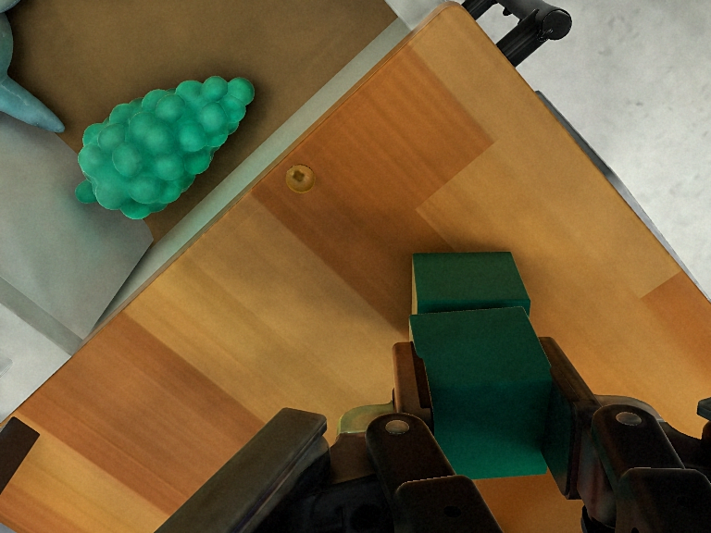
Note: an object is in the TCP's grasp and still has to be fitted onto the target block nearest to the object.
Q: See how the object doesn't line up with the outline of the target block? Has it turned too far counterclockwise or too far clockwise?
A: counterclockwise

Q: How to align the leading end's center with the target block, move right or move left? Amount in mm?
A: right, 2.1 mm

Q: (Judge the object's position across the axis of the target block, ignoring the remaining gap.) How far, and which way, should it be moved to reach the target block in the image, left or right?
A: 2.1 mm right

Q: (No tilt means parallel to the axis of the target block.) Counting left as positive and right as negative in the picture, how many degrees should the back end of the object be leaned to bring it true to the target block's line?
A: 3°

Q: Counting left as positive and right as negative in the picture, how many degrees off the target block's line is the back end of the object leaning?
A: -3°

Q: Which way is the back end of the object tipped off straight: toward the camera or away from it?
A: The back end is tipped away from the camera.

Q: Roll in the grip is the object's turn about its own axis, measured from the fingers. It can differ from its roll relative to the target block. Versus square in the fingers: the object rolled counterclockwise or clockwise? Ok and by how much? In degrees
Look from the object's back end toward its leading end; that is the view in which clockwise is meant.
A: counterclockwise, 2°
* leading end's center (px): (464, 355)
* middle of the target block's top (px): (471, 347)
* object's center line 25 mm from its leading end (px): (484, 421)
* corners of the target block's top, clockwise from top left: (417, 300), (531, 300), (521, 391), (415, 391)
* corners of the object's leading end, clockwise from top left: (408, 313), (523, 305), (516, 394), (410, 402)
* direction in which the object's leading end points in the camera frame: [-0.04, -0.49, 0.87]
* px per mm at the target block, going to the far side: 3.1
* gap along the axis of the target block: 3.6 mm
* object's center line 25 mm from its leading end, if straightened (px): (477, 417)
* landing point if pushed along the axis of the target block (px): (463, 348)
